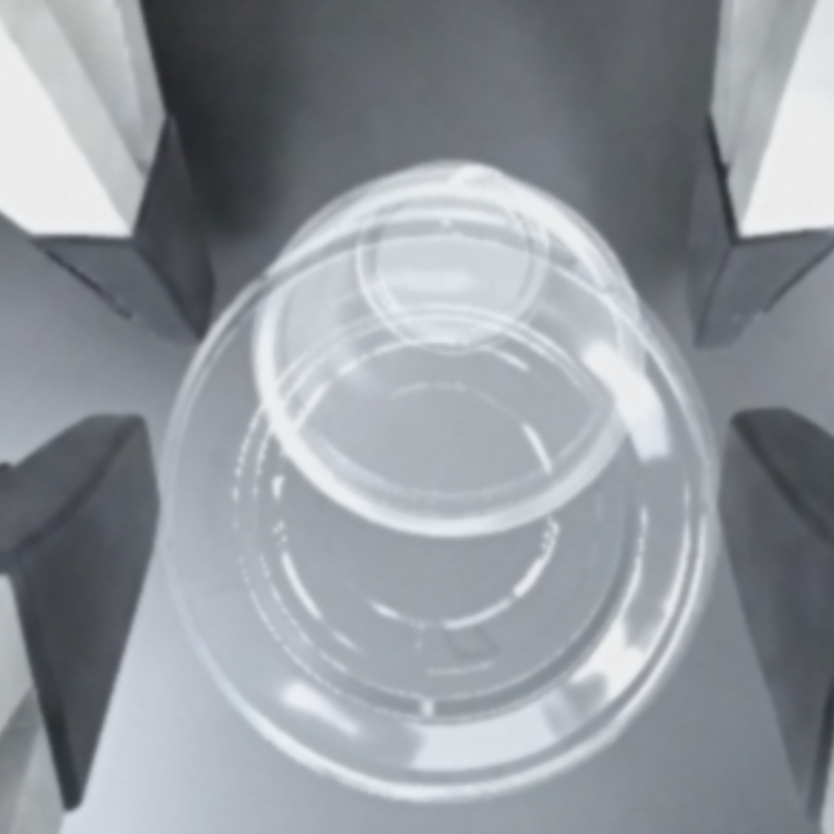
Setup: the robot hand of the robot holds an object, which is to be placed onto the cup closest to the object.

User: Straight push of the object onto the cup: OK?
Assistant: Not yet. Swing the object's rear end 22 degrees away from the viewer, pivoting on its leading end. Shift the object 5 mm away from the viewer. Then push it straight on.
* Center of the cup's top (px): (446, 361)
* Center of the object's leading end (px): (437, 495)
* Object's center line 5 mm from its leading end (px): (435, 502)
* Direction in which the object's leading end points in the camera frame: [0.06, 0.15, 0.99]
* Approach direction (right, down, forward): [0.06, -0.22, 0.97]
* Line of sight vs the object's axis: 6 degrees
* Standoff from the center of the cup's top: 41 mm
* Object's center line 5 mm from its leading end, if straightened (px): (435, 525)
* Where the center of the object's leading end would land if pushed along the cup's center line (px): (447, 315)
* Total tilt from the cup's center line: 22 degrees
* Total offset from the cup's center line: 5 mm
